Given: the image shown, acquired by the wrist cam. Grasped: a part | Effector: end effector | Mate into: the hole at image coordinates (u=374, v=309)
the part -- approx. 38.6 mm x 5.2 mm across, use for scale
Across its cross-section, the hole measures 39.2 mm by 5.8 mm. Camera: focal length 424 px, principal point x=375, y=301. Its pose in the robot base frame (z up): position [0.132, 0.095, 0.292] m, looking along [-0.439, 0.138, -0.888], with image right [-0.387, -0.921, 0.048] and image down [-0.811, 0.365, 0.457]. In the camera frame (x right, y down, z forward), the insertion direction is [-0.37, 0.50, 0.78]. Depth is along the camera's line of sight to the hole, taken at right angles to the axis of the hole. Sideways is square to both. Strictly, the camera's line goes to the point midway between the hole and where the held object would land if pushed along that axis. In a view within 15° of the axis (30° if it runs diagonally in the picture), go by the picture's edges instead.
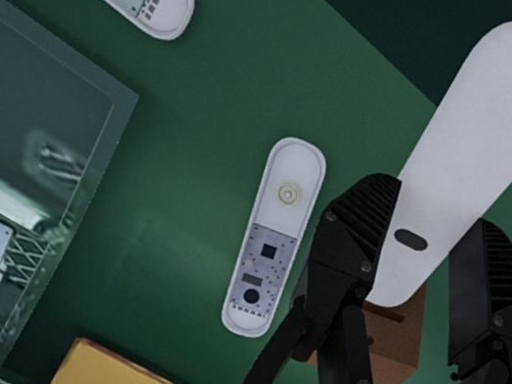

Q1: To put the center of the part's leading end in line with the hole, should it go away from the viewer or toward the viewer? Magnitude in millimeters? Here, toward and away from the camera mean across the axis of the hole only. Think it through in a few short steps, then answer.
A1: Leading end at x=366, y=298, hole at x=374, y=309
Gap along the axis ≈ 3.9 mm
Pushed straight in, it lands at x=364, y=301
Its miss has a component of 0.2 px away from the viewer
Scale that way ≈ 1.36 px/mm
Offset = 0.2 / 1.36 = 0.1 mm
=> 0.1 mm toward
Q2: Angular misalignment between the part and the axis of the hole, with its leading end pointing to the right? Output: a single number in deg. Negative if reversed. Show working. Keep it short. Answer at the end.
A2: Leading end at x=366, y=298
50 mm back along its center line: x=403, y=247
If it were straight, that would be at x=403, y=246
The difference has a component of 0.7 px to the right
At about 2.06 px/mm, that's 0.7 / 2.06 = 0.3 mm
Its tail end leans asin(0.3 / 50) = 0° that way
=> 0
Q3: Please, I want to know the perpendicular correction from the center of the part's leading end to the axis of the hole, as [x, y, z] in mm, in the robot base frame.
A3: [-5.9, -3.8, 2.4]
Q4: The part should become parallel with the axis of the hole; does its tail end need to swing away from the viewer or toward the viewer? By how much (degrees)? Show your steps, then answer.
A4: If it were straight, the part would be seen about 38° from end-on
It's seen about 38° from end-on
Its tail end leans 38 - 38 = 0°
=> 0 degrees
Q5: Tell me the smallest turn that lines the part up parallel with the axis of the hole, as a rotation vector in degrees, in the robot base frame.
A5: [0, 0, 0]
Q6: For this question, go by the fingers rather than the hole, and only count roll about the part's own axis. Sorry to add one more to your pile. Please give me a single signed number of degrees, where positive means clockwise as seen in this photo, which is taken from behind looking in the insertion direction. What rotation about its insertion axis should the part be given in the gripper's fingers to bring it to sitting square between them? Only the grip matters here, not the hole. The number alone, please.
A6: -6
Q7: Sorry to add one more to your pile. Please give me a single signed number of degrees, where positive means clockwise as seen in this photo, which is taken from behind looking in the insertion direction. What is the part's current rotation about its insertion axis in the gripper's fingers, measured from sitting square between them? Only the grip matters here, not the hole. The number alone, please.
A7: 6
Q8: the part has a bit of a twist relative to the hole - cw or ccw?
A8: cw
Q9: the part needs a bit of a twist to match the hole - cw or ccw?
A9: ccw
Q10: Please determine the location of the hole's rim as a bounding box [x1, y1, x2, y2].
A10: [343, 294, 405, 322]
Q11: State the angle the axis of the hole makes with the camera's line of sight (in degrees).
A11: 37
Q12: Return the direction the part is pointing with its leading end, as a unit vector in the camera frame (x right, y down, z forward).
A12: [-0.38, 0.49, 0.79]
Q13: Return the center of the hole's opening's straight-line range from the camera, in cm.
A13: 24.8 cm
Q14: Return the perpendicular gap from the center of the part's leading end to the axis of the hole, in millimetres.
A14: 7.4
